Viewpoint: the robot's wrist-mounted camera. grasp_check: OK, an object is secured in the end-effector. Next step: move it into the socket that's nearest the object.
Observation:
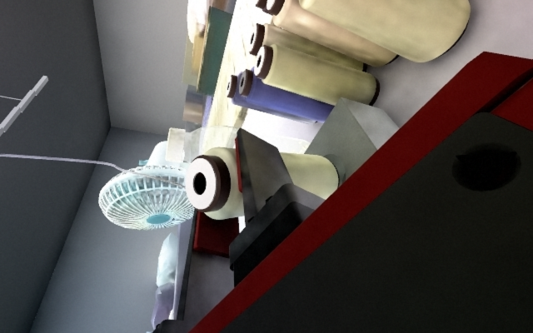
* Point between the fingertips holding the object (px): [236, 171]
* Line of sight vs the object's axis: 27 degrees
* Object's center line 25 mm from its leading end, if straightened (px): [292, 176]
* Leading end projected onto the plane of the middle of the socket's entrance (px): [327, 181]
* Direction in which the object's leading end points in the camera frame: [0.63, 0.03, 0.77]
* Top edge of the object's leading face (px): [319, 157]
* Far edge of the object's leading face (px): [298, 178]
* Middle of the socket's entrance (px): [327, 180]
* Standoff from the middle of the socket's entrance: 10 mm
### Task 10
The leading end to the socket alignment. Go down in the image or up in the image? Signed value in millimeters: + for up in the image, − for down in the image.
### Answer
0
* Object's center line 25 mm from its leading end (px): [303, 180]
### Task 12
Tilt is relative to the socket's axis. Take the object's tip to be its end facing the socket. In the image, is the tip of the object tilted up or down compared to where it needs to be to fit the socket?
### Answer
up
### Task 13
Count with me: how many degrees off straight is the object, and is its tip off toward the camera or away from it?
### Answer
29 degrees, away from the camera.
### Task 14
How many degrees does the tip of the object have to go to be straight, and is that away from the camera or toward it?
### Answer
29°, toward the camera
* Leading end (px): [317, 179]
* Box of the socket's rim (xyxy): [311, 153, 345, 207]
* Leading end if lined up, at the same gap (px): [317, 179]
